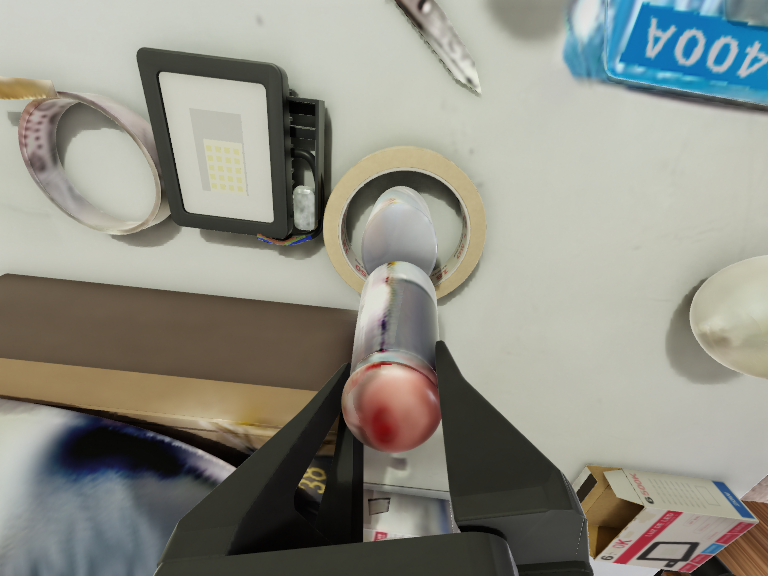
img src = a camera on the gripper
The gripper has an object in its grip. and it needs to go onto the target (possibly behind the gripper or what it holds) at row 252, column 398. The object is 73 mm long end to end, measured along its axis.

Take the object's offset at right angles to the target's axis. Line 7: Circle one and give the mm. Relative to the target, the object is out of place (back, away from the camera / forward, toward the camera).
Back, away from the camera, 26 mm
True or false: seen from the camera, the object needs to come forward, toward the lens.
True
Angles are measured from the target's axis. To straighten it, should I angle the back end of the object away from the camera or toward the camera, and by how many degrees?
Toward the camera, 4 degrees
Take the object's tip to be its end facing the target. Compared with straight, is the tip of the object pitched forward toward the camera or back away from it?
The tip is pitched forward toward the camera.
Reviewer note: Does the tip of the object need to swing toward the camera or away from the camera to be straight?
The tip needs to swing 4° away from the camera.
